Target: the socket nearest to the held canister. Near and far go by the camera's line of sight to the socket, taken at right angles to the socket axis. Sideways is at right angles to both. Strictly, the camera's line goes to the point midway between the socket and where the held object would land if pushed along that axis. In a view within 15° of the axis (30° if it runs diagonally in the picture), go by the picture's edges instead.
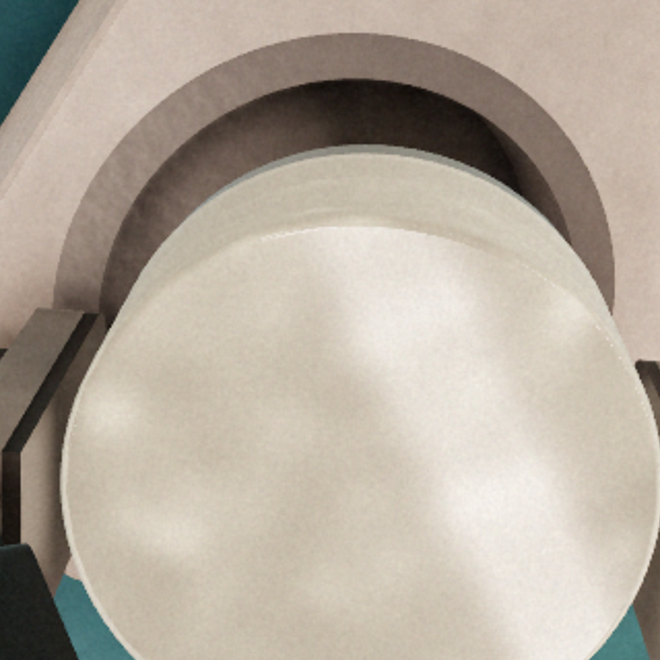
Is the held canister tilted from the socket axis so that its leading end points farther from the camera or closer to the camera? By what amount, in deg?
Farther, 7.0°

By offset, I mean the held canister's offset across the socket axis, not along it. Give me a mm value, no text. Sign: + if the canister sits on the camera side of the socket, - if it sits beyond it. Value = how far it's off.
-4.7

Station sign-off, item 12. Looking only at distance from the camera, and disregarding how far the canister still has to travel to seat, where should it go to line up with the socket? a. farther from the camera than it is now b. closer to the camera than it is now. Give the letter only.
b
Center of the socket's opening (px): (347, 320)
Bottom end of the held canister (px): (368, 382)
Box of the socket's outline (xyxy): [98, 78, 575, 533]
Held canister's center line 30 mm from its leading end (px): (364, 505)
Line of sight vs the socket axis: 24.1°
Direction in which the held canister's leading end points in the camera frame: [-0.03, -0.36, 0.93]
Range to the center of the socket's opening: 16.2 cm
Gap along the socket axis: 7.6 mm
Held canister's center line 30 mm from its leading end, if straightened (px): (434, 507)
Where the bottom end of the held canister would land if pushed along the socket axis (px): (354, 357)
